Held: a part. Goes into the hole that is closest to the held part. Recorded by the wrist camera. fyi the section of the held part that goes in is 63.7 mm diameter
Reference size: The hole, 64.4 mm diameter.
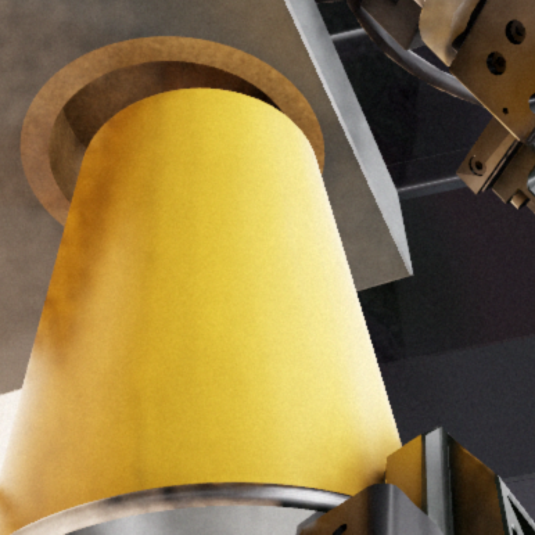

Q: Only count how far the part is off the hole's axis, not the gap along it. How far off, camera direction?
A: 3 mm too close to the camera.
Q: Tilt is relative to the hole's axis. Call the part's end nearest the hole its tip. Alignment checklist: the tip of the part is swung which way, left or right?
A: left
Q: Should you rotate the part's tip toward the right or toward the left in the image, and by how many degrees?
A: Toward the right, 2°
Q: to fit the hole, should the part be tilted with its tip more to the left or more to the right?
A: right
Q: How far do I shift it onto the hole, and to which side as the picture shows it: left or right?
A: 7 mm to the left
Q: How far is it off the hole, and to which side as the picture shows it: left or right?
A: 7 mm to the right
